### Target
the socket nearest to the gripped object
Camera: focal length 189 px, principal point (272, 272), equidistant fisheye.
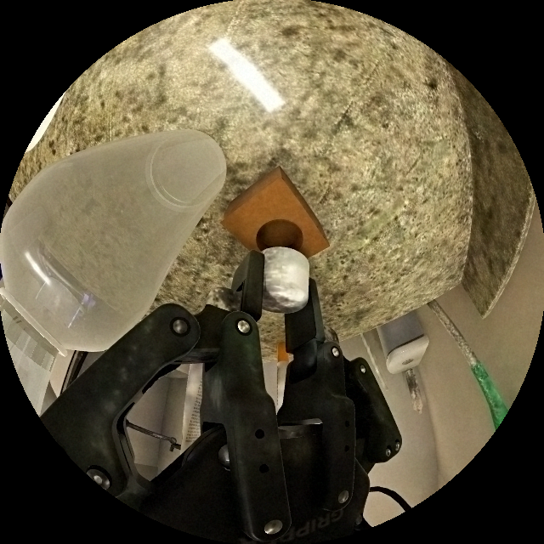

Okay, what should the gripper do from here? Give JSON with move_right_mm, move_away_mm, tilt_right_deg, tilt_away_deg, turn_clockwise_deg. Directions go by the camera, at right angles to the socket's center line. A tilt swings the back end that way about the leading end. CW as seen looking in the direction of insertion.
{"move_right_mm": -0.4, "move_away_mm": 3.8, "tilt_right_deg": 9, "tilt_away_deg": -12, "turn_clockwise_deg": 0}
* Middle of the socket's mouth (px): (279, 240)
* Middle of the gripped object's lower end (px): (282, 265)
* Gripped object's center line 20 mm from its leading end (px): (277, 299)
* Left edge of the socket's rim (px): (256, 241)
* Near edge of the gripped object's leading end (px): (279, 246)
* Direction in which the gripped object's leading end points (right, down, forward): [0.13, -0.81, 0.57]
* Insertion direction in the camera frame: [0.00, -0.68, 0.73]
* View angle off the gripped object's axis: 53 deg
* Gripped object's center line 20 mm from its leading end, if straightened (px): (283, 294)
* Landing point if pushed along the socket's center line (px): (280, 235)
